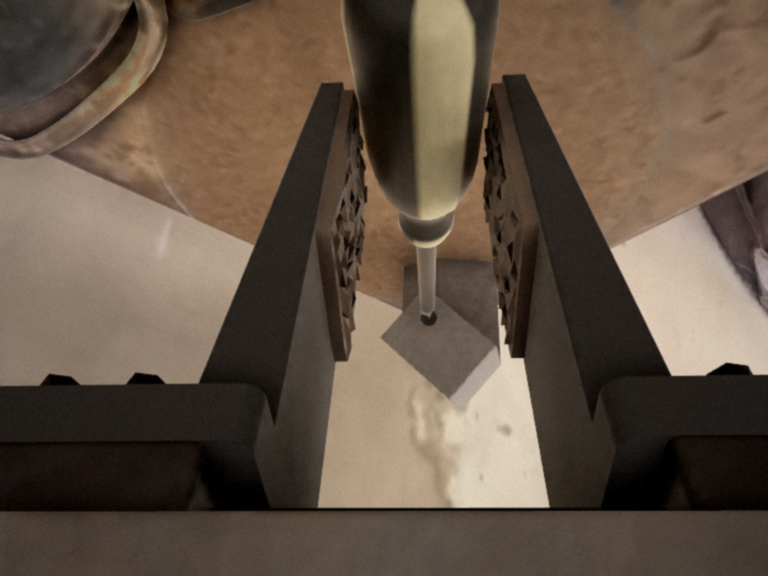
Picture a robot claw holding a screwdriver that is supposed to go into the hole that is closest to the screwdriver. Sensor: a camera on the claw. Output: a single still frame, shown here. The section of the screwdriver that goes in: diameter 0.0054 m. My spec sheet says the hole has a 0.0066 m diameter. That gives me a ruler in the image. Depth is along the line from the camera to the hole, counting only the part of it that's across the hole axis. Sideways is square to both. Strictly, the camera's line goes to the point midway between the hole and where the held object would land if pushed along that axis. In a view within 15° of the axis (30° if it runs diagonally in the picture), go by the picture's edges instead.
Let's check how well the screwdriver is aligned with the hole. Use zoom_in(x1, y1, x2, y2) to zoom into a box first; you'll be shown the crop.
zoom_in(380, 280, 480, 380)
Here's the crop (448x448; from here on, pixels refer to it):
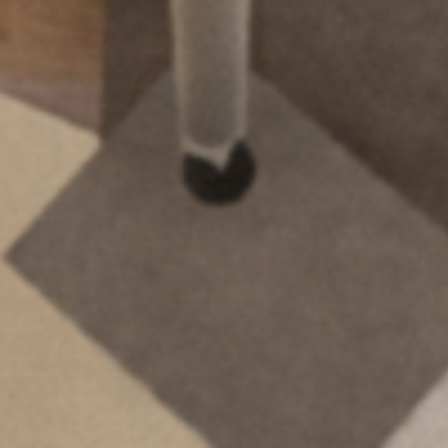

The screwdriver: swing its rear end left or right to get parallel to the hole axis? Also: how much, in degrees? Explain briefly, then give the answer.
Leading end at (213, 155)
30 mm back along its center line: (211, 62)
If it were straight, that would be at (158, 65)
The difference has a component of 47.2 px right
At about 13.22 px/mm, that's 47.2 / 13.22 = 3.6 mm
Its rear end leans asin(3.6 / 30) = 7° that way, so its leading end points left
Final answer: 7° left
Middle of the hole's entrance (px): (218, 169)
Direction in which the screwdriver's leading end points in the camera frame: [0.07, 0.27, 0.96]
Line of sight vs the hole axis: 15°
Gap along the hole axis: 6.8 mm
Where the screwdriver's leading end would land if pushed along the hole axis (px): (223, 173)
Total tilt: 8°
